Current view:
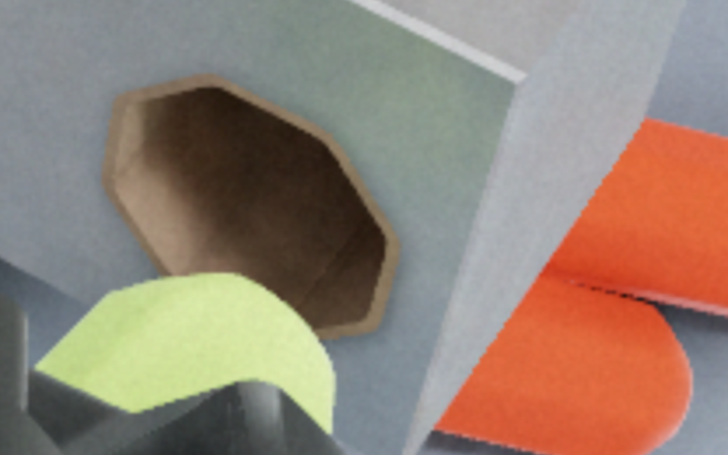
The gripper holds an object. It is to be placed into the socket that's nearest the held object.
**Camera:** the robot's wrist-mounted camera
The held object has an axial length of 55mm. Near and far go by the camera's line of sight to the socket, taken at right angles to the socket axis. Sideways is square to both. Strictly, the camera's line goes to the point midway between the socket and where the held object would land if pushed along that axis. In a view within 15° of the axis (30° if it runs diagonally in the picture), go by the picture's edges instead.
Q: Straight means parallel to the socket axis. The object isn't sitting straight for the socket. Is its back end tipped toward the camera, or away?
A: Away
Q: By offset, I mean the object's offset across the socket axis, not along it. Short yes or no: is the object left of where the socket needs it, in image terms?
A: No
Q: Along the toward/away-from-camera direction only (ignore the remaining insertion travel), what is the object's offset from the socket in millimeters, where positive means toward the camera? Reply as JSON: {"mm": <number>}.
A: {"mm": 8}
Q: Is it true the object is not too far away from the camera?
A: Yes
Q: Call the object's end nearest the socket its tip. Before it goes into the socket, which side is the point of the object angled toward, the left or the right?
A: It's angled toward the right.
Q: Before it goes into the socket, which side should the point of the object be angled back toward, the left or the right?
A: It should be angled back toward the left.
